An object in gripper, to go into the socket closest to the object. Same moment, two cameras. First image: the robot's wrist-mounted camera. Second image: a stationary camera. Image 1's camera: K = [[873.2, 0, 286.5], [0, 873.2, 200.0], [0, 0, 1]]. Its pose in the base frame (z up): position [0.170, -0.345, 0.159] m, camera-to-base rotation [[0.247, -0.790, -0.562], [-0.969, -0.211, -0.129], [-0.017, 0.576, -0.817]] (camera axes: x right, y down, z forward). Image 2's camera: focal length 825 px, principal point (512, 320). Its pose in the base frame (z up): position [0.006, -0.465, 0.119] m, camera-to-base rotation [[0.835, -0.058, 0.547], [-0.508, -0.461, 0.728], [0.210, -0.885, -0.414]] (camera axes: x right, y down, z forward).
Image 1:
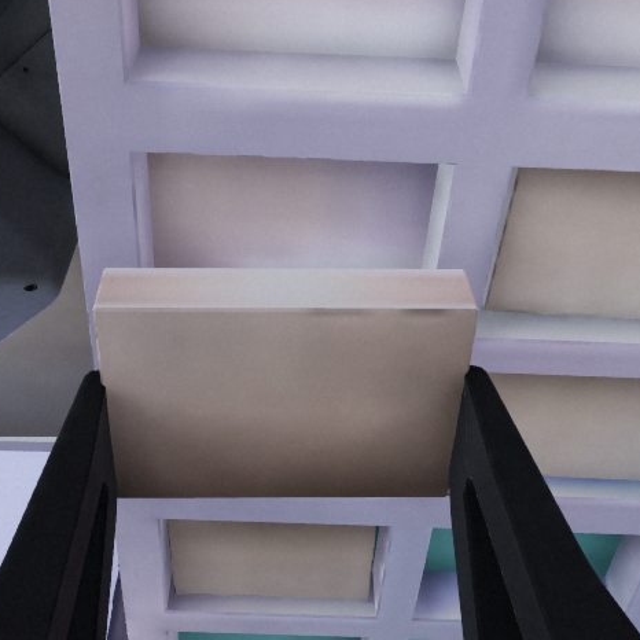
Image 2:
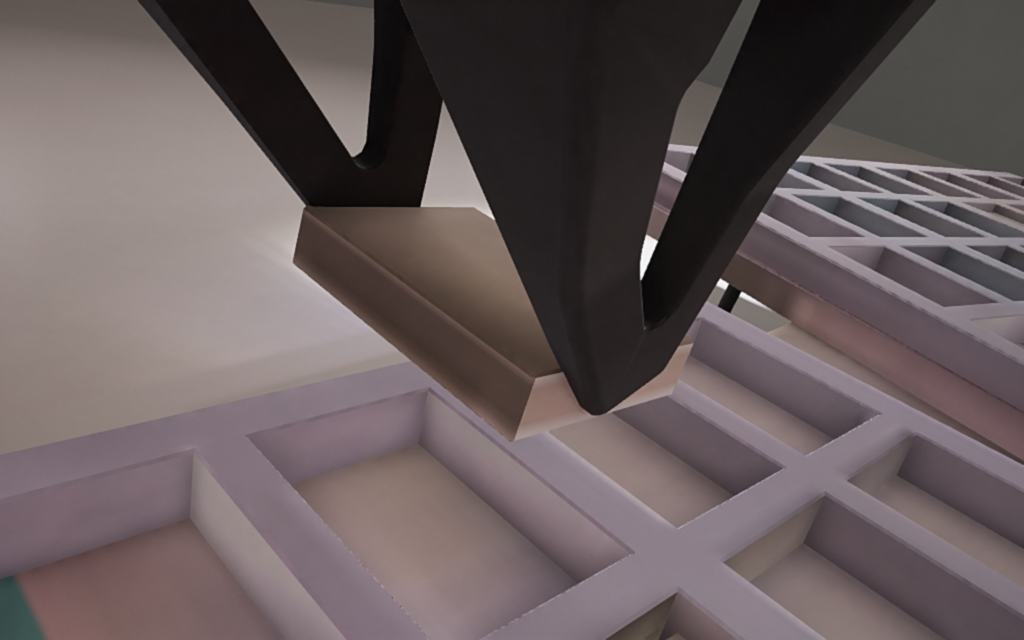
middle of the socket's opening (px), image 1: (289, 251)
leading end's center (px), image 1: (283, 365)
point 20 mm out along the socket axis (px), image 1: (287, 325)
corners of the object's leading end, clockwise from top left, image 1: (103, 266), (465, 267), (437, 450), (123, 451)
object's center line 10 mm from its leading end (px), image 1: (284, 411)
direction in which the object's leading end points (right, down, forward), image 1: [-0.02, -0.51, 0.86]
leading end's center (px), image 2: (479, 328)
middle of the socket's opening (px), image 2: (436, 493)
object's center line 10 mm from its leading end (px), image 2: (497, 272)
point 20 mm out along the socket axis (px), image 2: (457, 395)
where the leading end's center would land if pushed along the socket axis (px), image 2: (444, 487)
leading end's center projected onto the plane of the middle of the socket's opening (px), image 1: (286, 241)

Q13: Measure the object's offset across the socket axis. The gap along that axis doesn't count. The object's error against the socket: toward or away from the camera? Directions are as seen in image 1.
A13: Toward

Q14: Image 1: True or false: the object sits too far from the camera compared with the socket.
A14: False

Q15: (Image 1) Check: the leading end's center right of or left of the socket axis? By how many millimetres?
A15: left, 0.6 mm

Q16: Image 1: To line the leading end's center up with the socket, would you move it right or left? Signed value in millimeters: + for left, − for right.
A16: -0.6

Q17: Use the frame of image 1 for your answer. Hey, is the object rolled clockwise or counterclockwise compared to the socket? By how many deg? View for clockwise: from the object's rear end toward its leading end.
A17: counterclockwise, 1°

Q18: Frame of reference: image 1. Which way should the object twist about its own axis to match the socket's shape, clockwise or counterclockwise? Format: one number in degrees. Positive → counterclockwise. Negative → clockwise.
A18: -1

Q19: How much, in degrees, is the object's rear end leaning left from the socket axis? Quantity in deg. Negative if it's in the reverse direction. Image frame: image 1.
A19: -2

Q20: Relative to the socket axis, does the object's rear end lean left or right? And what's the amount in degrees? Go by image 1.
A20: right, 2°

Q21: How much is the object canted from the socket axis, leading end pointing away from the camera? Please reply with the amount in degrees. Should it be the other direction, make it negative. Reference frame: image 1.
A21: 4
